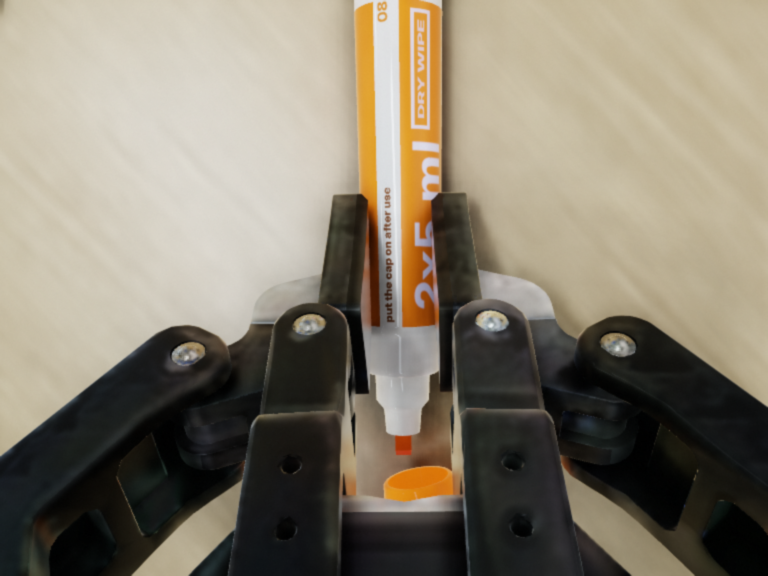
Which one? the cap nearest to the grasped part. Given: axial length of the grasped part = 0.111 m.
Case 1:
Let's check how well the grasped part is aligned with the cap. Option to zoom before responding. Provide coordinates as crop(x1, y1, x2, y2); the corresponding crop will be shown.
crop(250, 350, 460, 560)
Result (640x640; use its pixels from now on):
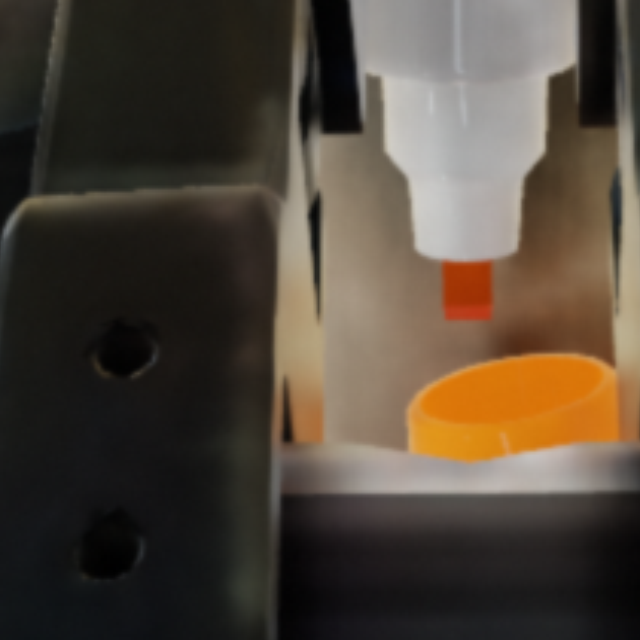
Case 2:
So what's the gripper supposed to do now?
Swing the grasped part's tail end 9° to the left, pivoting on its leading end. Shift the grasped part 0.23 cm to the right and 0.33 cm toward the viewer. Then push it straight in.
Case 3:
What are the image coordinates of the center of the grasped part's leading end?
(467, 326)
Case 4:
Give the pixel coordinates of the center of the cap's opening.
(511, 389)
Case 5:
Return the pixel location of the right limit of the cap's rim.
(602, 373)
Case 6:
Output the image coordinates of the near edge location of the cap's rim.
(517, 420)
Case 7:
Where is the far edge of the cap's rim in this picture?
(506, 361)
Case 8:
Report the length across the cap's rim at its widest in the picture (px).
183
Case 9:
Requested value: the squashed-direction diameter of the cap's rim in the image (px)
59
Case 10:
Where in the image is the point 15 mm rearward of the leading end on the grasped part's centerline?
(465, 118)
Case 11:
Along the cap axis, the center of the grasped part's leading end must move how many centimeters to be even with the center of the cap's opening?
0.40 cm
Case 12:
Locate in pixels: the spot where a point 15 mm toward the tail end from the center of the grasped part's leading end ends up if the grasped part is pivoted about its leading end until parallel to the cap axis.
(430, 120)
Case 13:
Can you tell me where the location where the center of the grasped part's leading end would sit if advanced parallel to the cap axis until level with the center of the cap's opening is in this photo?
(477, 380)
